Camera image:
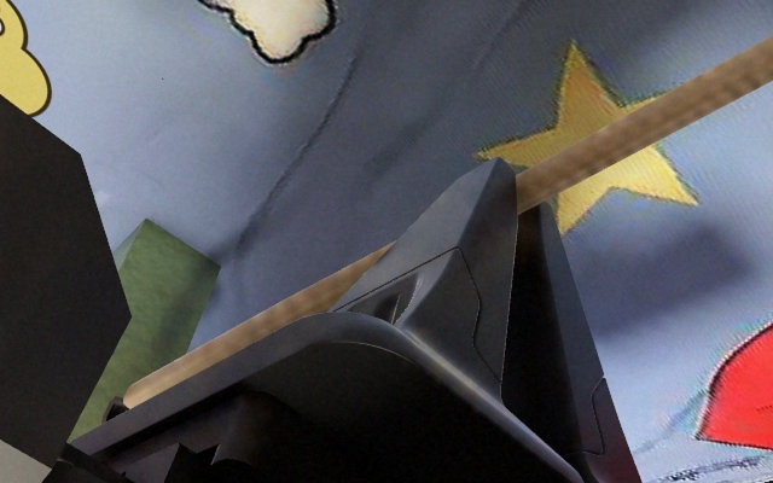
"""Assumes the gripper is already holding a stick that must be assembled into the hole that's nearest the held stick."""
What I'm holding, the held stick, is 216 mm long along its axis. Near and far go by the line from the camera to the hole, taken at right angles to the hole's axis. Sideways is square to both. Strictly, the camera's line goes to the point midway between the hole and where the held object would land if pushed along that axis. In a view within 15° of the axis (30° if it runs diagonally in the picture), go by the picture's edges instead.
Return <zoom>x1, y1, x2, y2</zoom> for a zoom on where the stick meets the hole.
<zoom>60, 320, 190, 450</zoom>
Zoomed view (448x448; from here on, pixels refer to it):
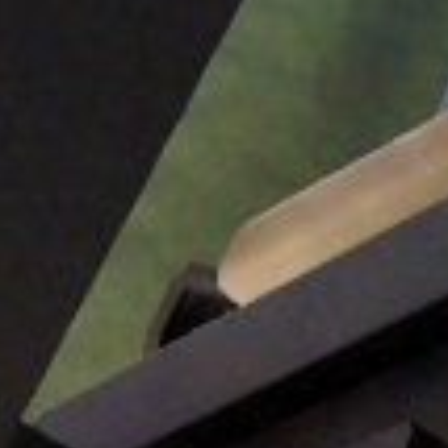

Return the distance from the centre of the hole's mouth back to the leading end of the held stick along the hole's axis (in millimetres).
5

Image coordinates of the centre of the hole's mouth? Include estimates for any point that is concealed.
[222, 343]

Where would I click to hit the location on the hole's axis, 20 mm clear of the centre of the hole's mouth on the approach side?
[354, 243]

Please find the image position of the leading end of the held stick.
[256, 275]

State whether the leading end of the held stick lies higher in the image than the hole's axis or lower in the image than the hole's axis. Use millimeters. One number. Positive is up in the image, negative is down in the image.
2

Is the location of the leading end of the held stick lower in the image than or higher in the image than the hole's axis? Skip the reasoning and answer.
higher

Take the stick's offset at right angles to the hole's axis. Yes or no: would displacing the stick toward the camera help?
Yes

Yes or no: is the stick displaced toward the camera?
No

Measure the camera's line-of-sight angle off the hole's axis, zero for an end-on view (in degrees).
33

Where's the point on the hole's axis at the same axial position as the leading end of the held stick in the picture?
[251, 321]

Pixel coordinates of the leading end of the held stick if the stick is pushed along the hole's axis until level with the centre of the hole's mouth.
[227, 297]

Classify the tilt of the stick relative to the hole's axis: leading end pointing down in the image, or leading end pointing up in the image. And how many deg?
5 deg up

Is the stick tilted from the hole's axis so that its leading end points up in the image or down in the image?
up

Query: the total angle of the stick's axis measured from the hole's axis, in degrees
6
